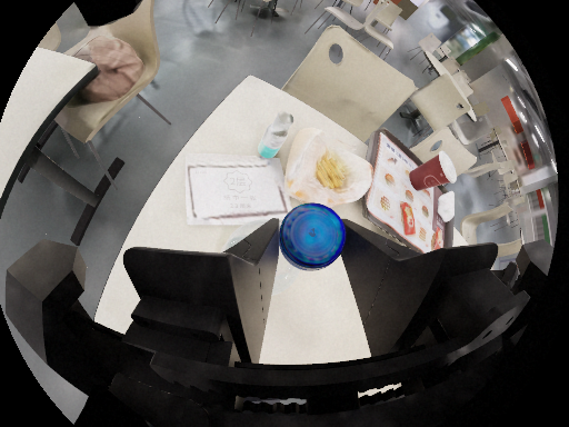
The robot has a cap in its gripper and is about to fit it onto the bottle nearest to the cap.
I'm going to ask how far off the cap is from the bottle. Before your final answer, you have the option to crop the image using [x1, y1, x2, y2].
[240, 180, 360, 300]
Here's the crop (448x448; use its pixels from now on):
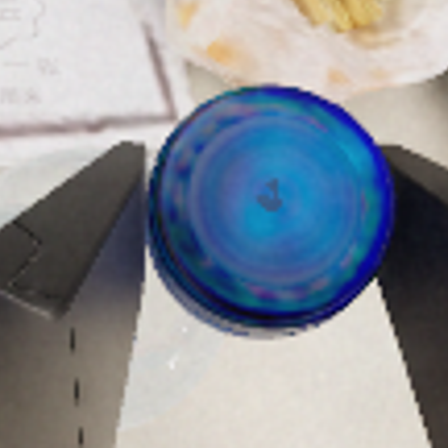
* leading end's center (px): [260, 225]
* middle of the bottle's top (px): [150, 281]
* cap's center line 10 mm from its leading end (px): [270, 209]
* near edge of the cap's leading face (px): [148, 248]
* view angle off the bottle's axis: 18.9 deg
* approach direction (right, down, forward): [-0.34, 0.22, 0.91]
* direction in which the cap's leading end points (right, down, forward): [-0.01, 0.34, 0.94]
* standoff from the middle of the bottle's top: 33.0 mm
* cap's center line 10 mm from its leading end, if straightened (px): [295, 218]
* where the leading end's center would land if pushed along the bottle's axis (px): [177, 243]
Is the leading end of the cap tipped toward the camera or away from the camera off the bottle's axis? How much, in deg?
away, 18.3 deg
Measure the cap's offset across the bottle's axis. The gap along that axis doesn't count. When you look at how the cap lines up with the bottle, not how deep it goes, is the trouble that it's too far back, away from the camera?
Yes
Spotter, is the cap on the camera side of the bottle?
No
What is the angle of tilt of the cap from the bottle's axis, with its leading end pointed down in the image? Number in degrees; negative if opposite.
9.2
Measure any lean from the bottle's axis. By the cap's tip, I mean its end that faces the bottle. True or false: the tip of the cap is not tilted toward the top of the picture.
True
